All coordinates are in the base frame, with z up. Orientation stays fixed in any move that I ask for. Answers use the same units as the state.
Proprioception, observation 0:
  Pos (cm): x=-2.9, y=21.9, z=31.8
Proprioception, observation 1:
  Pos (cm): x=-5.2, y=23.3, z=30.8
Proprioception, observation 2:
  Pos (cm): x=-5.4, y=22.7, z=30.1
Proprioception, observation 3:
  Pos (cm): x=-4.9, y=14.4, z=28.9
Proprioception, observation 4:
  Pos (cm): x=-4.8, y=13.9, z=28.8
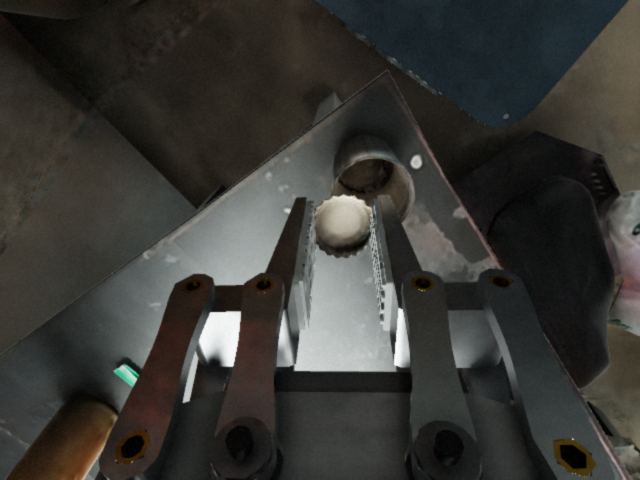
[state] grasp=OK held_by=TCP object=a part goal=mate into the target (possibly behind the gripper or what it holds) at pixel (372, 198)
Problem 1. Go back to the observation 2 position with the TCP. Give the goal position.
x=-5.4, y=22.7, z=30.1
